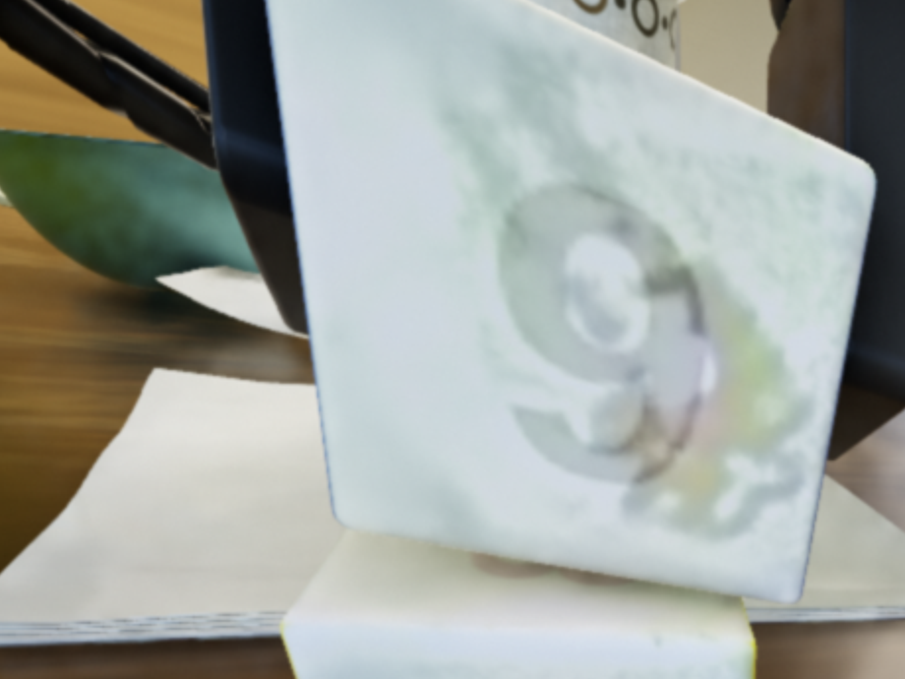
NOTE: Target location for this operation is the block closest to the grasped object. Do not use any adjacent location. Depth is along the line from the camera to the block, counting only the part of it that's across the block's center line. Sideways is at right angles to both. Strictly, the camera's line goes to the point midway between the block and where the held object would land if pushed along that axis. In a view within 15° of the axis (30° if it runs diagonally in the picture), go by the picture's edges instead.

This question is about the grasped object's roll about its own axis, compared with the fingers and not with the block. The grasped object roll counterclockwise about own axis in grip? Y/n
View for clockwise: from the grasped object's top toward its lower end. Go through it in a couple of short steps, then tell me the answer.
Across its lower end, its midline runs from (382, 469) to (777, 550)
Square in the fingers, that would run from (378, 477) to (772, 543)
So it's rolled about 8° clockwise
Answer: No
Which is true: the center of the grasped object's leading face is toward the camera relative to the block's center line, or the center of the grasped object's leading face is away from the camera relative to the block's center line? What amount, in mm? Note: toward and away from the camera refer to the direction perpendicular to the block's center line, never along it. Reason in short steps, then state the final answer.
Lower end at (601, 514), block at (551, 556)
Gap along the axis ≈ 2.6 mm
Pushed straight on, it lands at (604, 544)
Its miss has a component of 15.4 px away from the camera
Scale that way ≈ 4.24 px/mm
Offset = 15.4 / 4.24 = 3.6 mm
Answer: Away, 3.6 mm
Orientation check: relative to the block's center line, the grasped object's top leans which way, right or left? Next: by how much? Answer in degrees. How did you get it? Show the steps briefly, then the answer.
Lower end at (601, 514)
30 mm back along its center line: (621, 78)
If it were straight, that would be at (555, 52)
The difference has a component of 68.4 px right
At about 17.89 px/mm, that's 68.4 / 17.89 = 3.8 mm
Its top leans asin(3.8 / 30) = 7° that way, so its lower end points left
Answer: Right, 7°
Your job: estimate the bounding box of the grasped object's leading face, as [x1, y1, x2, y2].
[329, 425, 802, 612]
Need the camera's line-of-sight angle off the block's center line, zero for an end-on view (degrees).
69°
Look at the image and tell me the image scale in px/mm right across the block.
13.9
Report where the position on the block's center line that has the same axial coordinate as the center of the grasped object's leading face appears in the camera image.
(546, 525)
